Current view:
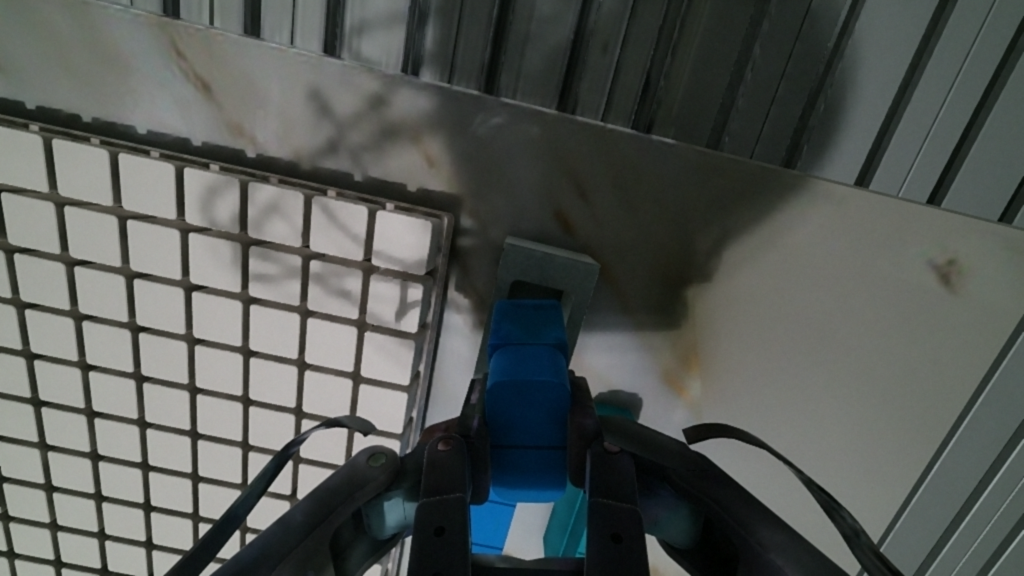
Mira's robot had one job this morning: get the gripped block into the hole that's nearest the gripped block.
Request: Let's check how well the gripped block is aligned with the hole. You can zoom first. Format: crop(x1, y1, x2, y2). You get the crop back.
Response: crop(350, 170, 650, 470)
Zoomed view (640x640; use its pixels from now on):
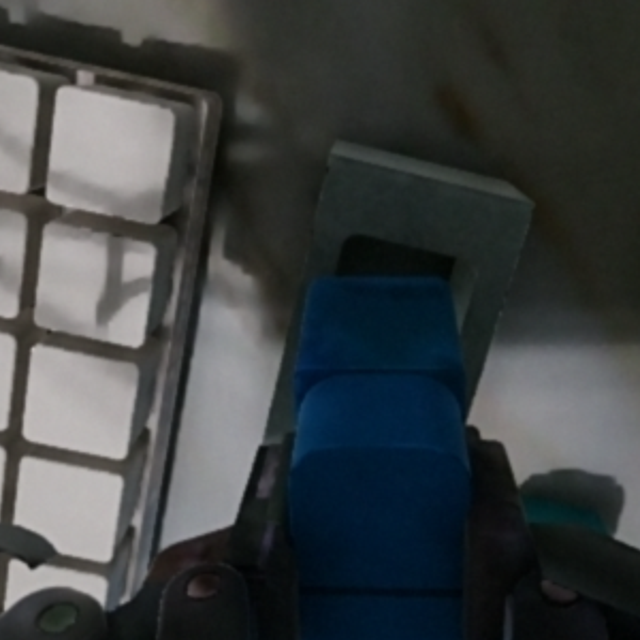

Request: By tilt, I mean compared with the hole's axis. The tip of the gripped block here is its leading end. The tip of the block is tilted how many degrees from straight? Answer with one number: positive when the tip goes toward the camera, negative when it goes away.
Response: +9.1°

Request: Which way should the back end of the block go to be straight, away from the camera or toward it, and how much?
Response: Toward the camera, 9.1 degrees.

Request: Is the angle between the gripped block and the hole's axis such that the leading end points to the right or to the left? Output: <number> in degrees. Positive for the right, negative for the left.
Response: 1.1

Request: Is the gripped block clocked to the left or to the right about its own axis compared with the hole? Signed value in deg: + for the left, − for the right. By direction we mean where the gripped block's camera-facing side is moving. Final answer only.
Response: 14.7

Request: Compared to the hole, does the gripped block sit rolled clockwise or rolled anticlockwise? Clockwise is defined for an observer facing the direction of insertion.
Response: anticlockwise

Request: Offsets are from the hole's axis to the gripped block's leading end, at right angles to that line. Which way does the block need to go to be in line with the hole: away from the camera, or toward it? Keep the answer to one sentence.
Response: It needs to go toward the camera.

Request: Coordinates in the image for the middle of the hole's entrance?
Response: (380, 368)

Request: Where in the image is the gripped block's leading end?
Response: (379, 396)

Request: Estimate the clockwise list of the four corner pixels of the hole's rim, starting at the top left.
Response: (345, 230), (481, 263), (411, 494), (287, 465)

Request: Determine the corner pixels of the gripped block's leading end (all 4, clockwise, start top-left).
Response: (306, 276), (452, 275), (443, 501), (317, 500)

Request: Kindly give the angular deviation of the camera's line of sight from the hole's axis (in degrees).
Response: 23.4

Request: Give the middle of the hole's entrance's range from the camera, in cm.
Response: 18.4 cm

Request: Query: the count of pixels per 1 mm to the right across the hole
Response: 3.9

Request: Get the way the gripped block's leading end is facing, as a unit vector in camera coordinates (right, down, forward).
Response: [0.04, -0.39, 0.92]

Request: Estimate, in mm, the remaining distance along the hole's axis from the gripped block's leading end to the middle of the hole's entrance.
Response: 11 mm

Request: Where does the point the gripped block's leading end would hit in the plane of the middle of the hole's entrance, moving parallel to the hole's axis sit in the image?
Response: (379, 378)

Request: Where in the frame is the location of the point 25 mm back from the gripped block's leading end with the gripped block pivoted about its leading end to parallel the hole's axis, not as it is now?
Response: (381, 450)
